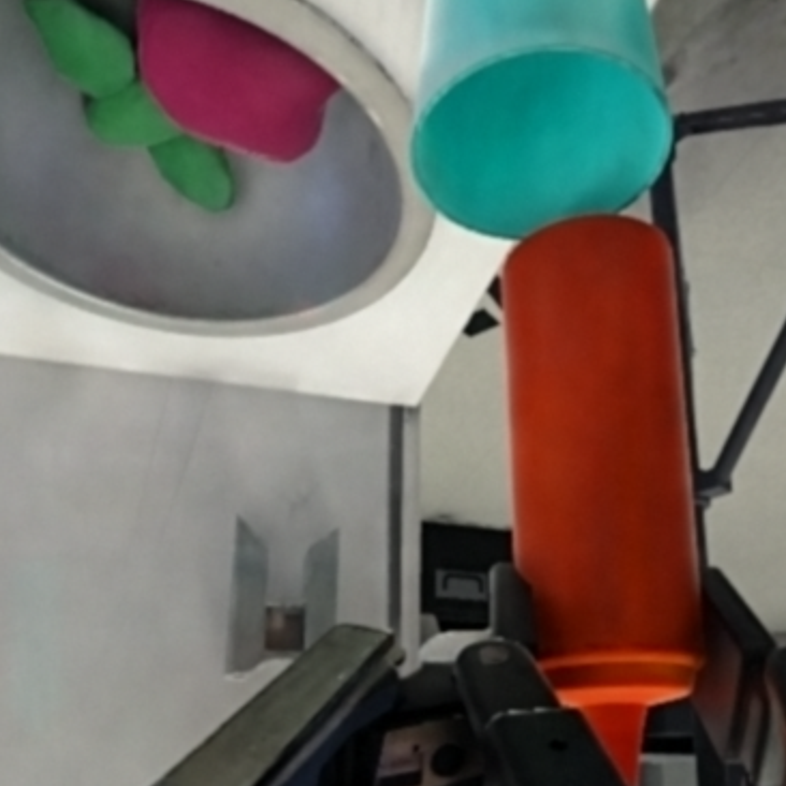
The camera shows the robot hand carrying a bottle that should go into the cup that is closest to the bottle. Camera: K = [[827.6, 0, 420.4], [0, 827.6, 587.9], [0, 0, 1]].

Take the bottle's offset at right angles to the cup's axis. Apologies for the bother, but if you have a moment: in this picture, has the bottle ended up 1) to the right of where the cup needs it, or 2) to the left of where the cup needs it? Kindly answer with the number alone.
1
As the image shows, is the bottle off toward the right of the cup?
Yes
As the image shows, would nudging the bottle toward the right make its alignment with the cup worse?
Yes
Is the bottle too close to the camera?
No.
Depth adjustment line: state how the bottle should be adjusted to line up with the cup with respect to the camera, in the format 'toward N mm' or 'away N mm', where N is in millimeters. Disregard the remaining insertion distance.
toward 25.6 mm
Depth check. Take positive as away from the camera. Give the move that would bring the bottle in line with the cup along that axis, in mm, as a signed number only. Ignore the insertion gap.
-25.6
